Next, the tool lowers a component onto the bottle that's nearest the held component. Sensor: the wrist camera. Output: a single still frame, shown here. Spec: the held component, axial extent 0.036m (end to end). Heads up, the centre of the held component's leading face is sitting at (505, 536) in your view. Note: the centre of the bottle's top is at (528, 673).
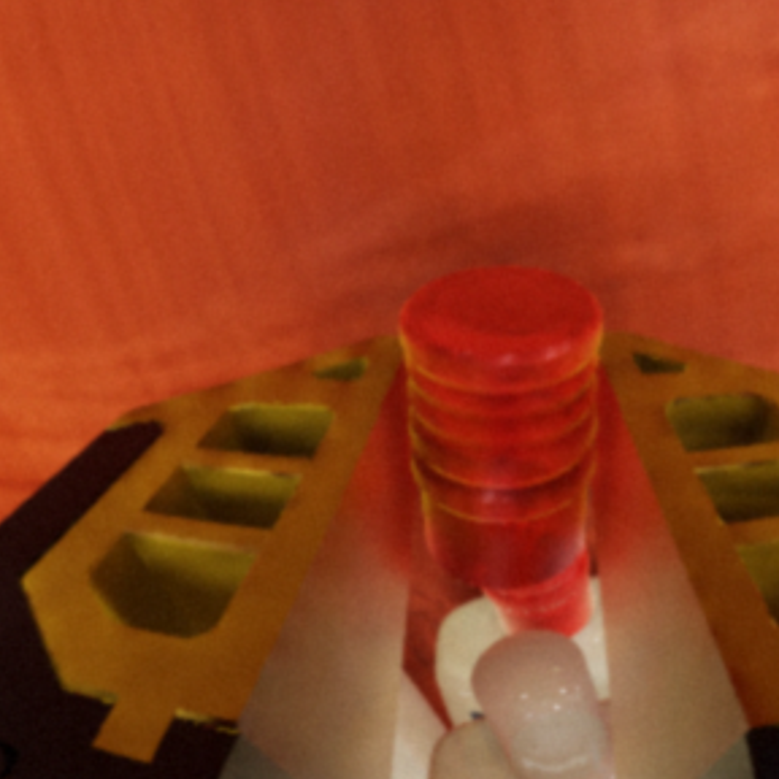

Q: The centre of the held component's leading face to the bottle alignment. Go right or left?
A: Left
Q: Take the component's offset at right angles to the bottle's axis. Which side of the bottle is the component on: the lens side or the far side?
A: the far side
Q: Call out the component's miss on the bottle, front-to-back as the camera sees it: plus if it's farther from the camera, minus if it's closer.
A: +1.7 mm
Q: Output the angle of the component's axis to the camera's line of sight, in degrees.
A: 43.9°
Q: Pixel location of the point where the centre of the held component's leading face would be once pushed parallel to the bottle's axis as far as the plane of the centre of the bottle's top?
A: (548, 657)
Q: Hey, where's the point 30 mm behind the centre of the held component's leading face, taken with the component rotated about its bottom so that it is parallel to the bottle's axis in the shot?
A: (447, 361)
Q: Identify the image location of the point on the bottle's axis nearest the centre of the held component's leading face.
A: (480, 553)
